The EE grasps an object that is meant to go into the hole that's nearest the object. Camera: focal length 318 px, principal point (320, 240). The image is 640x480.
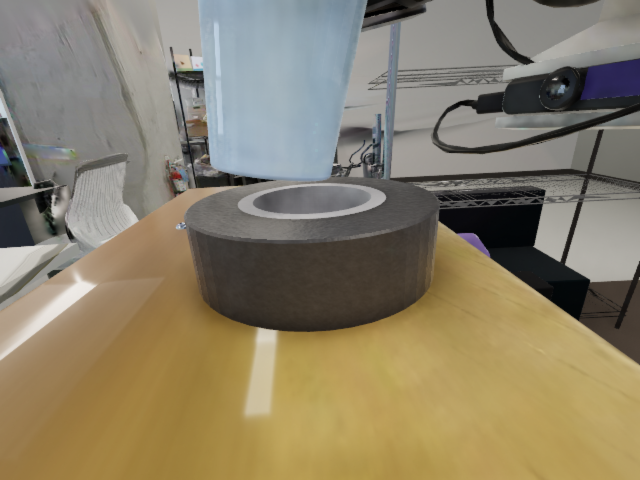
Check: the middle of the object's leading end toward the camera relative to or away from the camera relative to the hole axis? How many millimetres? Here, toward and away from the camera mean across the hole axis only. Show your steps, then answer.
Leading end at (272, 171), hole at (312, 197)
Gap along the axis ≈ 10.8 mm
Pushed straight in, it lands at (275, 204)
Its miss has a component of 4.1 px toward the camera
Scale that way ≈ 0.68 px/mm
Offset = 4.1 / 0.68 = 6.0 mm
=> 6.0 mm toward

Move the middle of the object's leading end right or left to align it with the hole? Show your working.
Leading end at (272, 171), hole at (312, 197)
Gap along the axis ≈ 10.8 mm
Pushed straight in, it lands at (275, 204)
Its miss has a component of 36.8 px left
Scale that way ≈ 2.88 px/mm
Offset = 36.8 / 2.88 = 12.8 mm
=> Right

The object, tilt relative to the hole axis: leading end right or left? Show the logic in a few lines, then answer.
Leading end at (272, 171)
30 mm back along its center line: (278, 69)
If it were straight, that would be at (262, 67)
The difference has a component of 16.7 px right
At about 3.43 px/mm, that's 16.7 / 3.43 = 4.9 mm
Its back end leans asin(4.9 / 30) = 9° that way, so its leading end points left
=> Left
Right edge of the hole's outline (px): (369, 193)
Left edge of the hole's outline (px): (253, 201)
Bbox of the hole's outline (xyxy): [252, 185, 370, 213]
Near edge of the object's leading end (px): (269, 180)
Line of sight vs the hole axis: 77°
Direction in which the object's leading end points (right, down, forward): [-0.11, 0.94, 0.31]
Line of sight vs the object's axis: 83°
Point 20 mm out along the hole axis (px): (308, 139)
